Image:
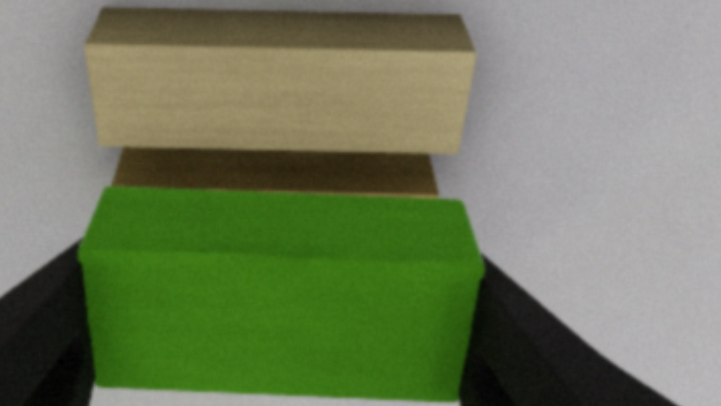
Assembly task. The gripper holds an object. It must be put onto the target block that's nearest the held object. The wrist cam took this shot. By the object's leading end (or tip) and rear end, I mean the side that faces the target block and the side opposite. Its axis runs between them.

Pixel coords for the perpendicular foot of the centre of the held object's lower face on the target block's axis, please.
(275, 215)
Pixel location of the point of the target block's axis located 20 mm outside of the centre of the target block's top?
(277, 171)
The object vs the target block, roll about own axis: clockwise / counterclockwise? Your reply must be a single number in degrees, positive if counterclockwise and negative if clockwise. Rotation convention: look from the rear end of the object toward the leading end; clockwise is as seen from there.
-0.4
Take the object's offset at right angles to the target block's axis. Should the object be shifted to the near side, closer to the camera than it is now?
Yes
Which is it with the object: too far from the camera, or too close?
Too far from the camera, 10.0 mm.
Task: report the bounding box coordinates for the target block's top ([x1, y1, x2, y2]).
[81, 43, 478, 155]
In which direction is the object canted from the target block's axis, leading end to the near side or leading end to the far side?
Far side
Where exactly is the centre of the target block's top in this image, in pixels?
(279, 102)
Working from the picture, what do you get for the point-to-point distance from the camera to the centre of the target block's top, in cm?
13.7 cm
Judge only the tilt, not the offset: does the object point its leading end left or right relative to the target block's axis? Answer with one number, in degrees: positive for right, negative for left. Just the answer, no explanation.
1.0
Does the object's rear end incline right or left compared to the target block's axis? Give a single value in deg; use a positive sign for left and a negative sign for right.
1.0
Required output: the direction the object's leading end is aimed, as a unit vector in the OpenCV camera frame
[0.03, -0.43, 0.90]
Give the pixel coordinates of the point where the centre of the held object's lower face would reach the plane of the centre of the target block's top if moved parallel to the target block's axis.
(283, 142)
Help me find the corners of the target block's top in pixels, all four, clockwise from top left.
(81, 43), (478, 51), (458, 155), (97, 147)
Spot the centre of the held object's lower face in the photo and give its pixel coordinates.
(280, 259)
